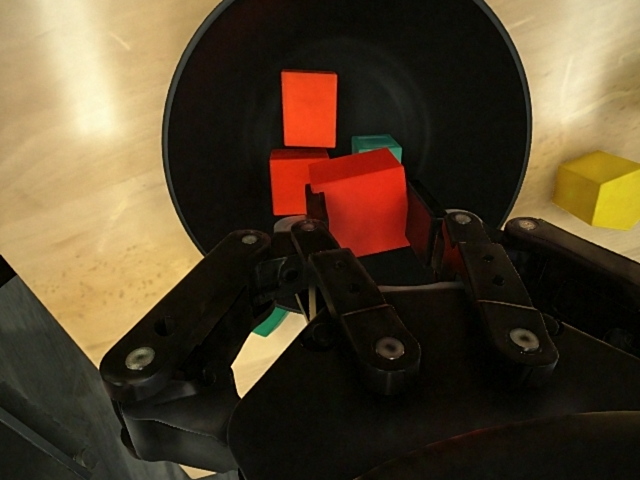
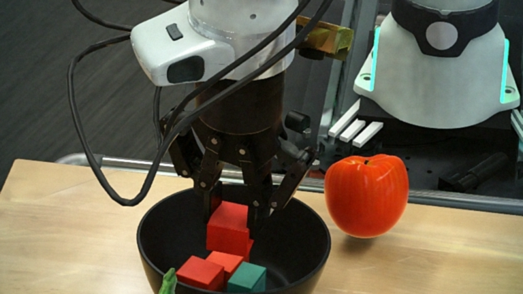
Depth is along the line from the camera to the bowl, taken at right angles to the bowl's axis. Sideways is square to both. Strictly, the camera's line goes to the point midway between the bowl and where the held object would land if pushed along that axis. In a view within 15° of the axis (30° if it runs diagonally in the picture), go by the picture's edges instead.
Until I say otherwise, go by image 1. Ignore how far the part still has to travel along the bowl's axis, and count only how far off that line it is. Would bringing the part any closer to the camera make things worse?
No
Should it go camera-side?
Yes.
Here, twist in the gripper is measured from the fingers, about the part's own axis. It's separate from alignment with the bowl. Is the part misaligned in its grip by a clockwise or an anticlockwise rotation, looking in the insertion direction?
Anticlockwise
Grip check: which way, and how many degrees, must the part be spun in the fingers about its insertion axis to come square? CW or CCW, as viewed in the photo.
CW 12°
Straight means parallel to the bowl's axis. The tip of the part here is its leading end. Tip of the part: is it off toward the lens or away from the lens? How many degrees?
Toward the lens, 3°
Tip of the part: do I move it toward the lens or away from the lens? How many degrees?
Away from the lens, 3°
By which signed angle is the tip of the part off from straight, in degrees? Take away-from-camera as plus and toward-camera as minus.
-3°
